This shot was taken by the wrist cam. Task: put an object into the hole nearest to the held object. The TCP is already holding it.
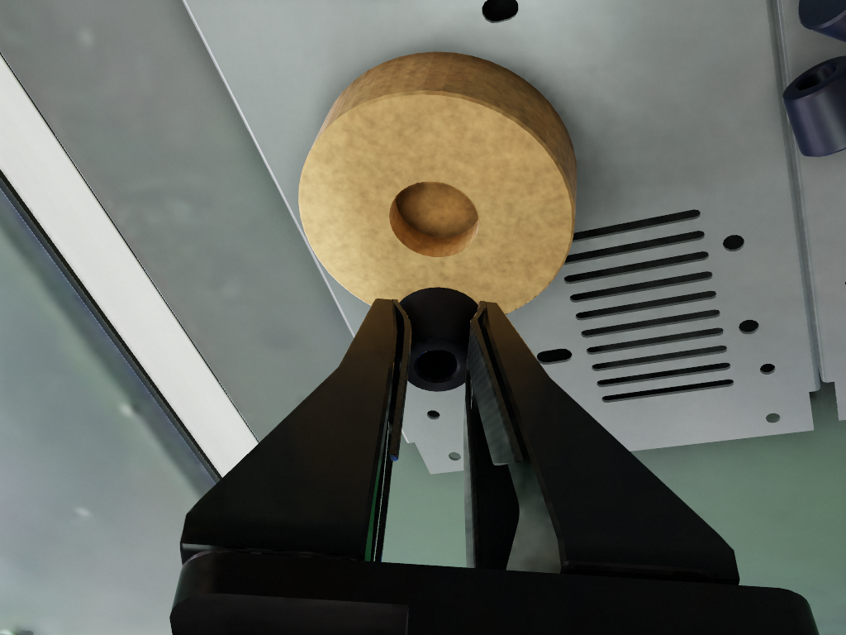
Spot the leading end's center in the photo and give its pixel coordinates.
[437, 322]
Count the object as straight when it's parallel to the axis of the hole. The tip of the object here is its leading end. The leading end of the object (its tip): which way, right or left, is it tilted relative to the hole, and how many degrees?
Left, 7.0°
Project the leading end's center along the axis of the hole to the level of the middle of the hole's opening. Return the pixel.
[455, 241]
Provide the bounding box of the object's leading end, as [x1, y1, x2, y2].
[391, 285, 484, 356]
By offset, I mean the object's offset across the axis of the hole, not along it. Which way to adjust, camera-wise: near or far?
Near.
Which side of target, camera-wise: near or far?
Far.
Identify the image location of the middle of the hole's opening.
[433, 220]
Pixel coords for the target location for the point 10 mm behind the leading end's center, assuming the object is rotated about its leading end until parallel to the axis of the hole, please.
[430, 356]
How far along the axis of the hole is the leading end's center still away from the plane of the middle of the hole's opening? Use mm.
27.6 mm
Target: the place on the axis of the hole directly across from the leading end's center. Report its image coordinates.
[413, 300]
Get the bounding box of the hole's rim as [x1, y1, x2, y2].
[389, 181, 478, 257]
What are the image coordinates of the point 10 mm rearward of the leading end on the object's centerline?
[437, 356]
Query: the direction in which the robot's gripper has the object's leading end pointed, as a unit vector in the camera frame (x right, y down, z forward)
[0.03, -0.65, 0.76]
